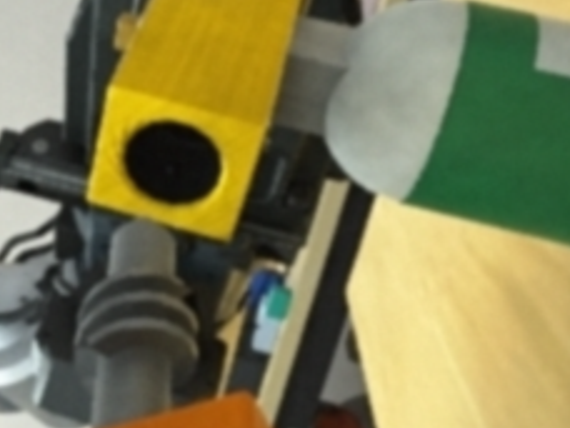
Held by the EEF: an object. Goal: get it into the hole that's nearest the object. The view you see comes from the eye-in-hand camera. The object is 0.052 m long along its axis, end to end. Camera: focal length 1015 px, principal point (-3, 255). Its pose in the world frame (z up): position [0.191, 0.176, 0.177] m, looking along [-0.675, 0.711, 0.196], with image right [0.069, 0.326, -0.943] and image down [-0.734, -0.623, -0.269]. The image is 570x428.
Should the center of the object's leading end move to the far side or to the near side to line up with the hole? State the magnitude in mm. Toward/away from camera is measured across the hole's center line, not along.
far side, 2 mm
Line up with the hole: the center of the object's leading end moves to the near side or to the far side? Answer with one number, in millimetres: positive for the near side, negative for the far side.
-2
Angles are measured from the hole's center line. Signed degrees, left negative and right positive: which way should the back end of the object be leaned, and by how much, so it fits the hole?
-8°
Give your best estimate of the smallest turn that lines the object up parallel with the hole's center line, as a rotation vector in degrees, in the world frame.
[-9, 0, -5]
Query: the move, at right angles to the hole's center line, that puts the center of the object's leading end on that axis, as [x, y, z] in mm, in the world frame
[-2.5, 0.0, -0.5]
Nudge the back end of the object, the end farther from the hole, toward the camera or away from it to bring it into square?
Away from it
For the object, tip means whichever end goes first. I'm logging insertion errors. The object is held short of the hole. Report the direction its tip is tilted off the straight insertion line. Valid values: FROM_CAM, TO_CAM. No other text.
FROM_CAM
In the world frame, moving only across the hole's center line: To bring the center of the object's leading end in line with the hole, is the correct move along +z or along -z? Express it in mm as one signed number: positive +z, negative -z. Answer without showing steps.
0
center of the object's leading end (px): (144, 223)
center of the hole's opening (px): (170, 165)
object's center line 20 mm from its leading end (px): (136, 336)
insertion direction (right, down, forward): [0.31, -0.63, 0.71]
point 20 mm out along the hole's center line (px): (137, 264)
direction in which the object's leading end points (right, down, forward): [0.16, -0.59, 0.79]
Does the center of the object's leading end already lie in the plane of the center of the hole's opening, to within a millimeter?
no
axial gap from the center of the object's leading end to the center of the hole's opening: 16 mm
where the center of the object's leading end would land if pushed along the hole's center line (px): (170, 149)
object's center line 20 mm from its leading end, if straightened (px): (103, 342)
